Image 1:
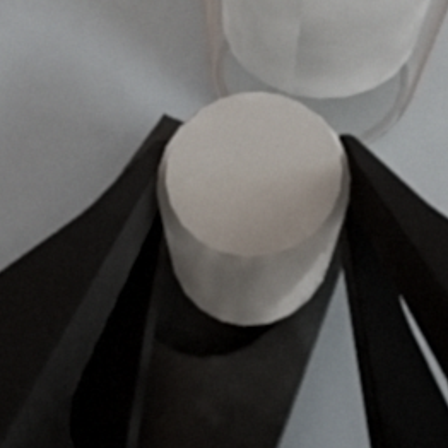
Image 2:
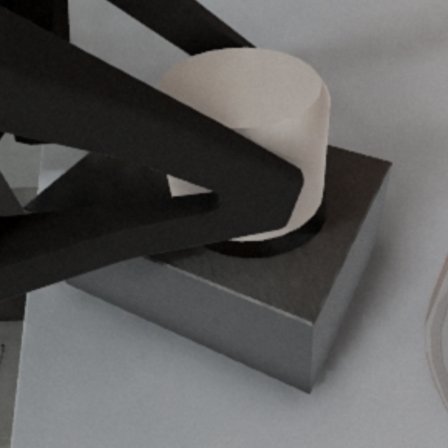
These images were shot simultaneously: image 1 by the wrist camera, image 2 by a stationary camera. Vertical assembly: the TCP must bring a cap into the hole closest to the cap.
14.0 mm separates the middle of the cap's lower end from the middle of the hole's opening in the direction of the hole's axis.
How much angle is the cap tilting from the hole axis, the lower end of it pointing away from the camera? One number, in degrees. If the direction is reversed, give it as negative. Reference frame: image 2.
-1

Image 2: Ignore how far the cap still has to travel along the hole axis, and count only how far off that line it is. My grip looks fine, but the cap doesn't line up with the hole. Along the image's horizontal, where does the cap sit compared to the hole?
To the left of it.

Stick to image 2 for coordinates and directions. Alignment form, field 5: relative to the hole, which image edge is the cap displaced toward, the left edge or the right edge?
Left edge

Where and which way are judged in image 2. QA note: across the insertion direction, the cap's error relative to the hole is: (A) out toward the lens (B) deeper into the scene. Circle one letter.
A

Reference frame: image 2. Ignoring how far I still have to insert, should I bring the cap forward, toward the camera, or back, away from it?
I should bring it back.
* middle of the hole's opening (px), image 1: [212, 256]
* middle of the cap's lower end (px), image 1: [251, 233]
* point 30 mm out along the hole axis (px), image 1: [208, 198]
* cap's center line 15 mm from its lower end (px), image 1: [252, 202]
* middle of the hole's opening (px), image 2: [253, 201]
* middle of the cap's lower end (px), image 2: [247, 187]
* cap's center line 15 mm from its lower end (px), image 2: [242, 138]
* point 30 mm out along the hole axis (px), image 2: [244, 112]
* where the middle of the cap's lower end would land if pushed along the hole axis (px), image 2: [251, 224]
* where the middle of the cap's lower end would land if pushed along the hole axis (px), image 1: [249, 257]
